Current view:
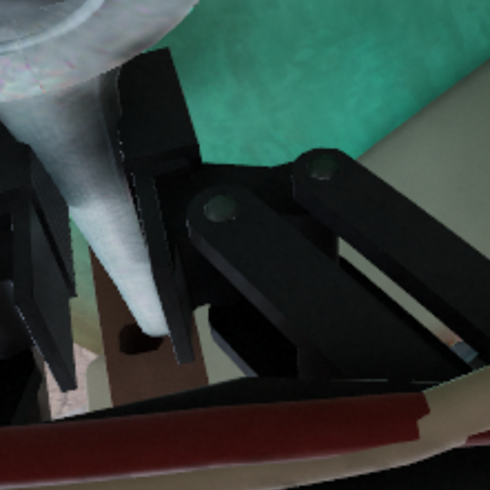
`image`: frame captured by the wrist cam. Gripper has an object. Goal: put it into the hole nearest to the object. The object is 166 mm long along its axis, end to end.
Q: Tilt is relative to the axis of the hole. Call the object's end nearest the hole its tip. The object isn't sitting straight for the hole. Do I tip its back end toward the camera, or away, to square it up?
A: Away
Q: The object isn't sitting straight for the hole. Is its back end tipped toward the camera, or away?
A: Toward
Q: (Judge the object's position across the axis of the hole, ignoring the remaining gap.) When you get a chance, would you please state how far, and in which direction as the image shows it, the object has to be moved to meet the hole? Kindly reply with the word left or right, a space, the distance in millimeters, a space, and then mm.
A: left 6.6 mm
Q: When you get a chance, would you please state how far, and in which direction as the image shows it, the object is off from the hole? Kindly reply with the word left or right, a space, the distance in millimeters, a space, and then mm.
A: right 6.6 mm
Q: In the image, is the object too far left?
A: No
